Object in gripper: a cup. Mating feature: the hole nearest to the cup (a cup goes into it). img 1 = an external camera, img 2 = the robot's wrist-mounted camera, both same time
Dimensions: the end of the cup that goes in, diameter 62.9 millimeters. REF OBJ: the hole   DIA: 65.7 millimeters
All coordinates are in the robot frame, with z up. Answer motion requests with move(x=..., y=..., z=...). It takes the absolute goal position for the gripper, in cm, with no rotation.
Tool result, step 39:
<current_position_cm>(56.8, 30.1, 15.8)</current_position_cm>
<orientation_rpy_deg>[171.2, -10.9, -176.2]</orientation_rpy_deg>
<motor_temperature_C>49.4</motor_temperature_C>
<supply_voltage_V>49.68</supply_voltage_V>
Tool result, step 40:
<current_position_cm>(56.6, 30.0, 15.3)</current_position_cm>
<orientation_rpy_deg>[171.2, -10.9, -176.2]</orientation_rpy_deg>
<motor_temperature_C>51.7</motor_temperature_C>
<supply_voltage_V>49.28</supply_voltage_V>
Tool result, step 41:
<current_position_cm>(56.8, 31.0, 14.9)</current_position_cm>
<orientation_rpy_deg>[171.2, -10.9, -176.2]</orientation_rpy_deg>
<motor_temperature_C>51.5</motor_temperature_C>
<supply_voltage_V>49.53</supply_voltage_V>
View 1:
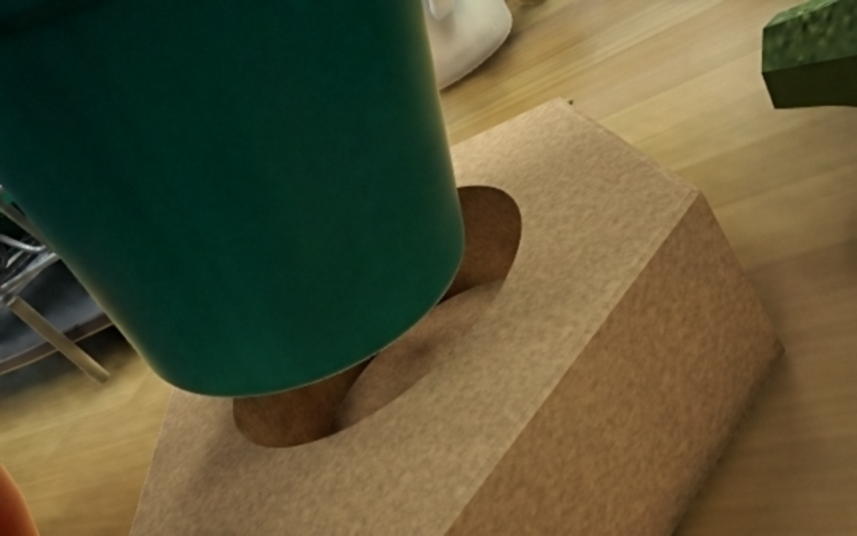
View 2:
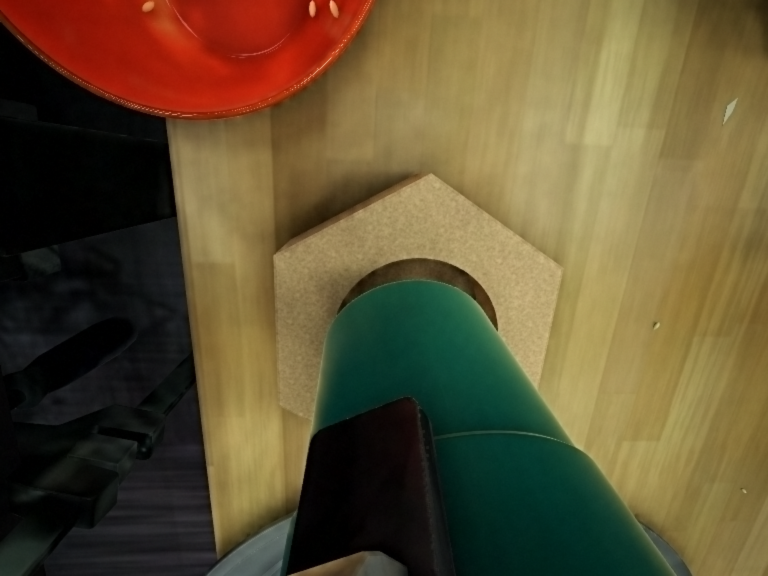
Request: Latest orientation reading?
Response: [171.2, -10.9, -176.2]

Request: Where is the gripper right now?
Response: (56.8, 31.0, 14.9)

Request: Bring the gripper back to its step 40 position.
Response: move(x=56.6, y=30.0, z=15.3)

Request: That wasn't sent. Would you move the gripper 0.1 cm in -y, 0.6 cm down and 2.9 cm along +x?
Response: move(x=59.7, y=30.9, z=14.3)
